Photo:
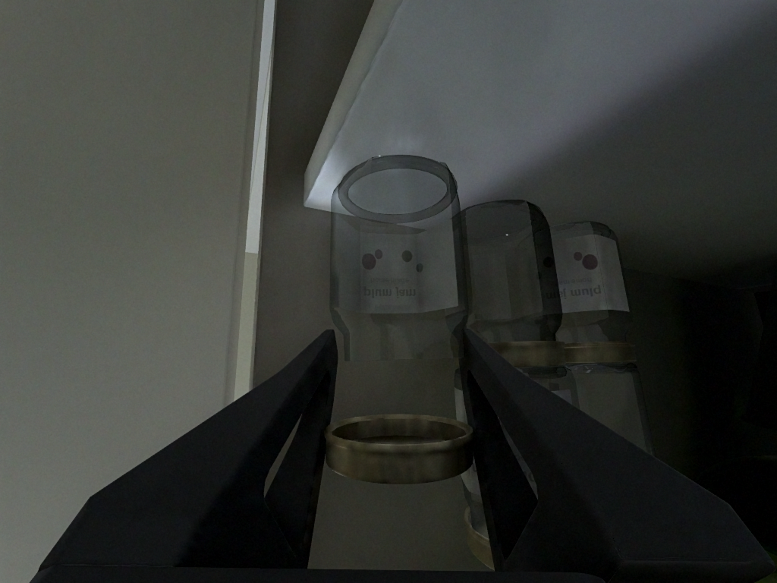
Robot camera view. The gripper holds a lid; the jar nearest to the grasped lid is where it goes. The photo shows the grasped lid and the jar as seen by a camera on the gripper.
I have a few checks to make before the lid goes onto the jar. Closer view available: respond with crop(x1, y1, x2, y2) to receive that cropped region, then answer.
crop(290, 300, 510, 520)
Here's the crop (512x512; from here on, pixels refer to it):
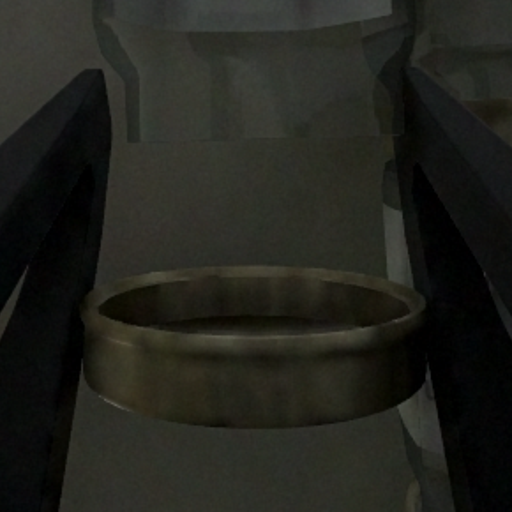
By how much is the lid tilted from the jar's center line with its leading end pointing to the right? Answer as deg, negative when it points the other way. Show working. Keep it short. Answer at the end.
Leading end at (252, 293)
10 mm back along its center line: (253, 370)
If it were straight, that would be at (255, 370)
The difference has a component of 1.5 px to the left
At about 7.22 px/mm, that's 1.5 / 7.22 = 0.2 mm
Its rear end leans asin(0.2 / 10) = 1° that way, so its leading end points to the right
So: 1
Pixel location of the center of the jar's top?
(264, 139)
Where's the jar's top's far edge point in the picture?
(263, 139)
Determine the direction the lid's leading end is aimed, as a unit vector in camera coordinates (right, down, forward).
[0.00, -0.98, 0.21]
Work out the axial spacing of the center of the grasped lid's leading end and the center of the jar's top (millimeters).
21.2
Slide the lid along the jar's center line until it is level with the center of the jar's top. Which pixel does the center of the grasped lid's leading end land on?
(248, 139)
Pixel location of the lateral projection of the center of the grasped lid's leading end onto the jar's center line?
(269, 289)
